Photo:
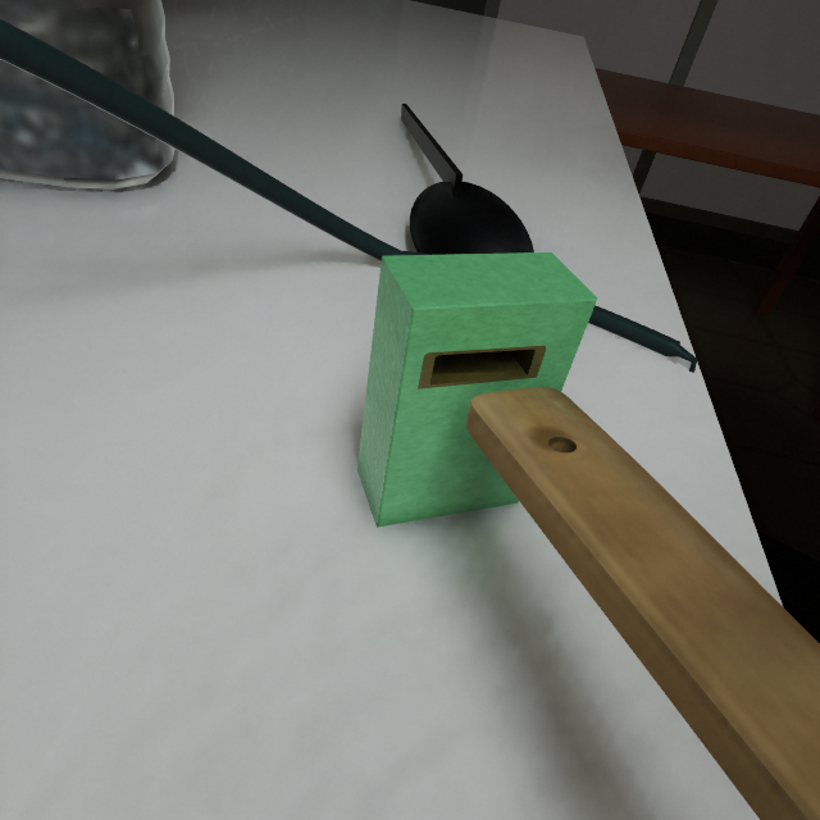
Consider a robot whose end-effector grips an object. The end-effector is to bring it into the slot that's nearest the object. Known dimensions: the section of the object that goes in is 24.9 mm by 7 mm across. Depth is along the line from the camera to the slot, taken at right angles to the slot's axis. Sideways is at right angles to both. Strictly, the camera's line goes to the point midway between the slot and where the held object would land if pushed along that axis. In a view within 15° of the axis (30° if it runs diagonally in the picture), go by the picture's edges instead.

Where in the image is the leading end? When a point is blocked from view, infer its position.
[507, 399]
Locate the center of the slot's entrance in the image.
[483, 366]
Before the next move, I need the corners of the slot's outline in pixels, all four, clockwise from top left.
[435, 355], [536, 347], [527, 375], [429, 384]
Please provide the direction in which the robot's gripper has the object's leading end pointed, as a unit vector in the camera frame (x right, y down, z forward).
[-0.35, -0.55, 0.76]
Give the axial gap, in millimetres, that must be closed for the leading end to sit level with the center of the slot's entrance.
9 mm
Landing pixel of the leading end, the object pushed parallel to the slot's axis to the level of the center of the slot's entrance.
[492, 376]
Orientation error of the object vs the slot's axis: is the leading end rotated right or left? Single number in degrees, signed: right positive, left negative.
-6
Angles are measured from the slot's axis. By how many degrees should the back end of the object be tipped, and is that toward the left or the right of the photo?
6°, toward the left.
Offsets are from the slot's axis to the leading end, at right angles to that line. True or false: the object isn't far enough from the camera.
False
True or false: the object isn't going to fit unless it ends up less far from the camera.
True
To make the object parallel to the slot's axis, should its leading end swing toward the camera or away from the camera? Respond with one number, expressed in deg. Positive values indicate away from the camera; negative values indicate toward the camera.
-5
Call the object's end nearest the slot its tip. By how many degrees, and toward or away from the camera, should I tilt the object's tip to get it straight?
5 degrees, toward the camera.
